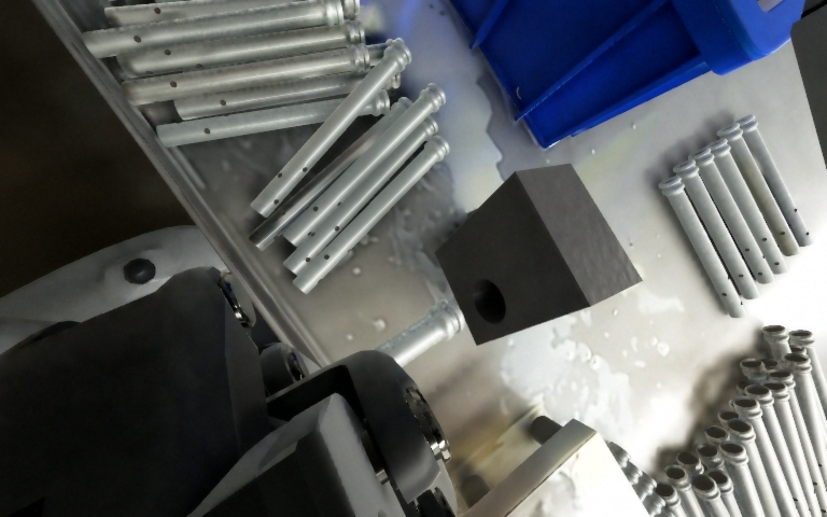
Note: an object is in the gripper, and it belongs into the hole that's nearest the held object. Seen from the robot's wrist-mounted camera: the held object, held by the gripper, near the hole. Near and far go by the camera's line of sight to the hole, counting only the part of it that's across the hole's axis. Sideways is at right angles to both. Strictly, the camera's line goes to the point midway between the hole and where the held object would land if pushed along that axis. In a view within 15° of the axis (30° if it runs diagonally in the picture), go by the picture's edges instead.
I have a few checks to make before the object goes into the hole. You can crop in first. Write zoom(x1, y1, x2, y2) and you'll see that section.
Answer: zoom(370, 220, 540, 390)
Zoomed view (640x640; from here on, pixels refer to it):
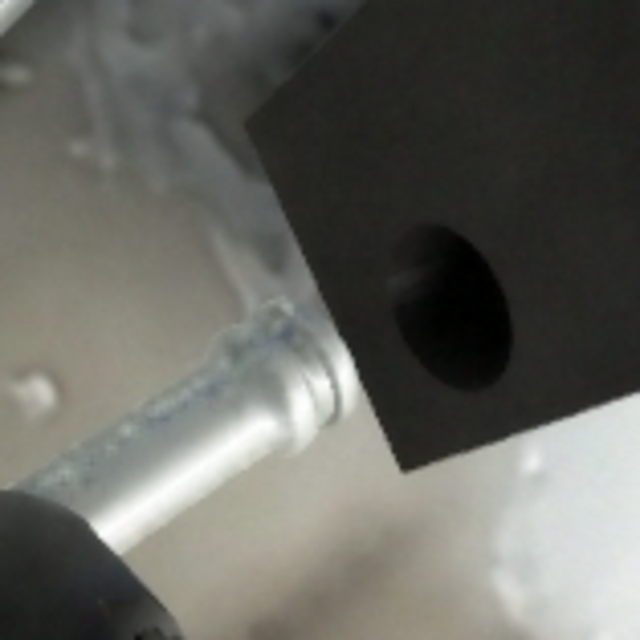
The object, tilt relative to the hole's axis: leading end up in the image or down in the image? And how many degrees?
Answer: Up, 11°
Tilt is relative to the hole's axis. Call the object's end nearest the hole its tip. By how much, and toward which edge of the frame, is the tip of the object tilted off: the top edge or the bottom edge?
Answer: 11° toward the top edge
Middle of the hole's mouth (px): x=446, y=307
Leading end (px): x=314, y=354
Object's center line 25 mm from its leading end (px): x=128, y=477
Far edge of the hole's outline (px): x=397, y=326
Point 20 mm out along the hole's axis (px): x=307, y=361
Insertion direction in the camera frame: [0.85, -0.23, 0.48]
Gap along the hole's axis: 18.8 mm
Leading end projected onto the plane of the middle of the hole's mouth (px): x=445, y=304
